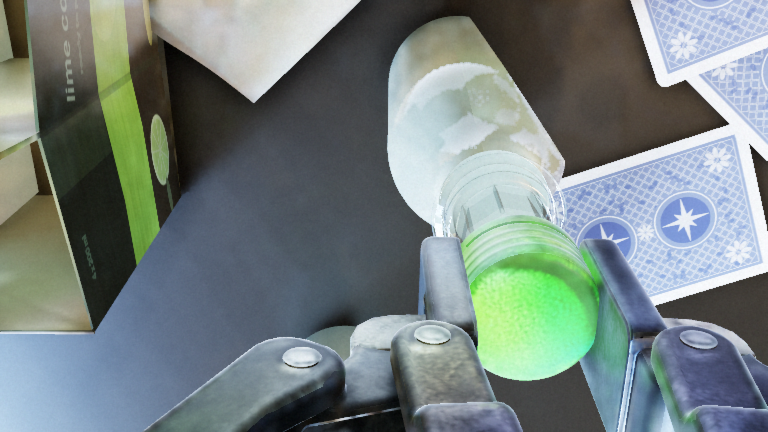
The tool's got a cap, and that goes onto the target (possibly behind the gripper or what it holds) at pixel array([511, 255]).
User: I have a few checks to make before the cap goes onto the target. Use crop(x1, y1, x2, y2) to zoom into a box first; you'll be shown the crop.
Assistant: crop(430, 150, 640, 360)
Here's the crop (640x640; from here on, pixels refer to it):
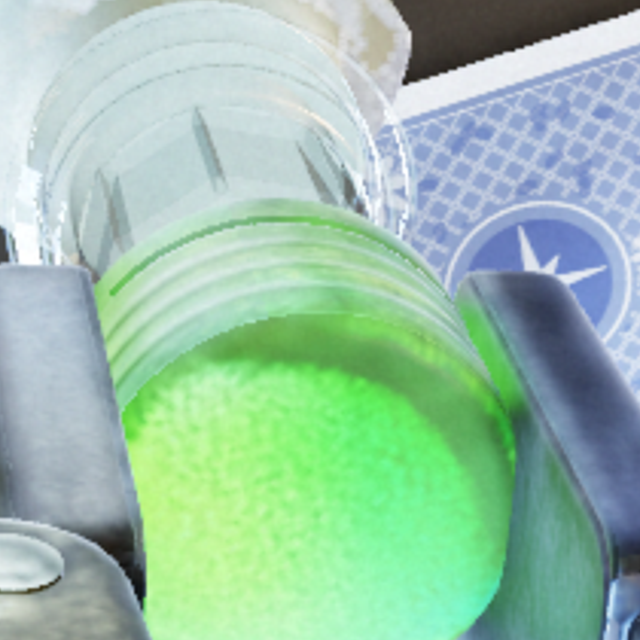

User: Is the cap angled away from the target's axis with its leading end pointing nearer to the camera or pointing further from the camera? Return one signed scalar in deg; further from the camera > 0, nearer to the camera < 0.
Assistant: -0.9

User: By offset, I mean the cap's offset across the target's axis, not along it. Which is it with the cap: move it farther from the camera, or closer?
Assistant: Move it closer to the camera, 2.0 mm.

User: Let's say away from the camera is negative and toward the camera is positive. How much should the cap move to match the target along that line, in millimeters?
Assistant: +2.0 mm
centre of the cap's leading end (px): (261, 386)
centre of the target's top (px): (246, 322)
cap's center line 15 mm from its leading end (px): (300, 497)
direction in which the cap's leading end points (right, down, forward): [-0.01, -0.36, 0.93]
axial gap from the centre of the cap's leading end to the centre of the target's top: 0.0055 m
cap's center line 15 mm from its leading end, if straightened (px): (296, 495)
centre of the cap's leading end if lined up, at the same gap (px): (258, 357)
